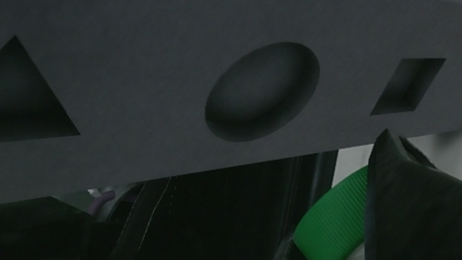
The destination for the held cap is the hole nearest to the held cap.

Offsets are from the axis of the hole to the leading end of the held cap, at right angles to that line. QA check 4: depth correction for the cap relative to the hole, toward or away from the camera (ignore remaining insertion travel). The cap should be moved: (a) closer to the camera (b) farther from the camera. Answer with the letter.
b
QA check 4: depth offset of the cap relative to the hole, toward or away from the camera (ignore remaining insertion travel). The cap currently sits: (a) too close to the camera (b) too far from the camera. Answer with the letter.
a
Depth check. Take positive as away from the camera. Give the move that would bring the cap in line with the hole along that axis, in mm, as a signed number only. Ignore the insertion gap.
+4.5
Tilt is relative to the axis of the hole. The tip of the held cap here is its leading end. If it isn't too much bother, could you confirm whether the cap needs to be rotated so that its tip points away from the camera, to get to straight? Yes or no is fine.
Yes
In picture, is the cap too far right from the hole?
No
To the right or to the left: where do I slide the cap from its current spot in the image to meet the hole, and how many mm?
To the right, 0.8 mm
